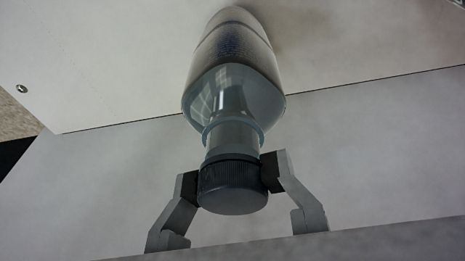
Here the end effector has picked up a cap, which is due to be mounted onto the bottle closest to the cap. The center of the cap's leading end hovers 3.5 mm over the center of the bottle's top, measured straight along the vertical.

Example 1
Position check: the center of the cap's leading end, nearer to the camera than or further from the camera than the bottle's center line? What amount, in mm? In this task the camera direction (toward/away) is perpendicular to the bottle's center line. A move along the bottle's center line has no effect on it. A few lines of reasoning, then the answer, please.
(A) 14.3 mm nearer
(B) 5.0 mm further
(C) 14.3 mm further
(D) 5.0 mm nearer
Leading end at (232, 171), bottle at (232, 161)
Gap along the axis ≈ 3.5 mm
Pushed straight on, it lands at (232, 166)
Its miss has a component of 5.1 px further from the camera
Scale that way ≈ 1.01 px/mm
Offset = 5.1 / 1.01 = 5.0 mm
Answer: B
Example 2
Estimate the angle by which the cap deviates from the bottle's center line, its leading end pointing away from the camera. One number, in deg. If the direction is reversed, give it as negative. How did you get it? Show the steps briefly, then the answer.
Leading end at (232, 171)
10 mm back along its center line: (232, 187)
If it were straight, that would be at (232, 187)
The difference has a component of 0.7 px further from the camera
At about 0.94 px/mm, that's 0.7 / 0.94 = 0.7 mm
Its back end leans asin(0.7 / 10) = 4° that way, so its leading end points nearer to the camera
Answer: -4
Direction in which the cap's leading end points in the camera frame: [0.00, -0.77, 0.64]
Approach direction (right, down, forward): [0.00, -0.72, 0.70]
